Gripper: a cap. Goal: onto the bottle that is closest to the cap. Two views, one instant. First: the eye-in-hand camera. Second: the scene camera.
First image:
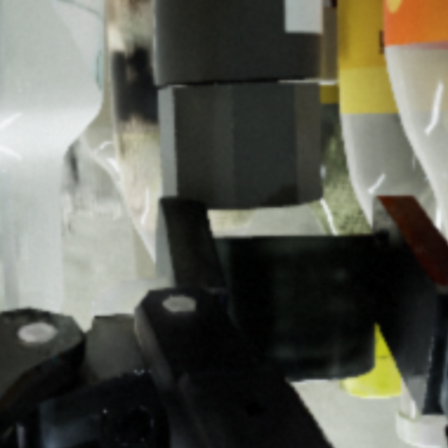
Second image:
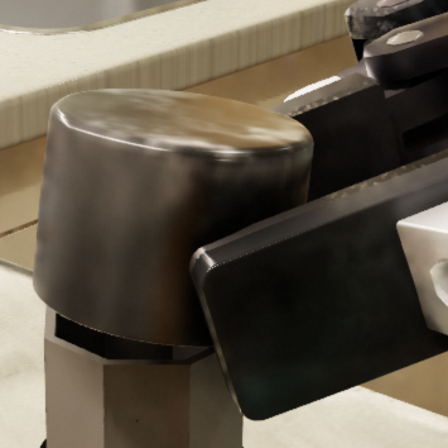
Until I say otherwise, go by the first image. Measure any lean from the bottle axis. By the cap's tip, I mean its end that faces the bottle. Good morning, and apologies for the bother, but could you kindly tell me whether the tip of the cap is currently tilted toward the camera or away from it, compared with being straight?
Away
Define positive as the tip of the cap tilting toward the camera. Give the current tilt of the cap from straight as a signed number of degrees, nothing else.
-7
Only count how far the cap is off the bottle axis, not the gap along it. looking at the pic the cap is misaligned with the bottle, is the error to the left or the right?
to the right
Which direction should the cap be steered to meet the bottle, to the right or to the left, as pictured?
It should be steered to the left.
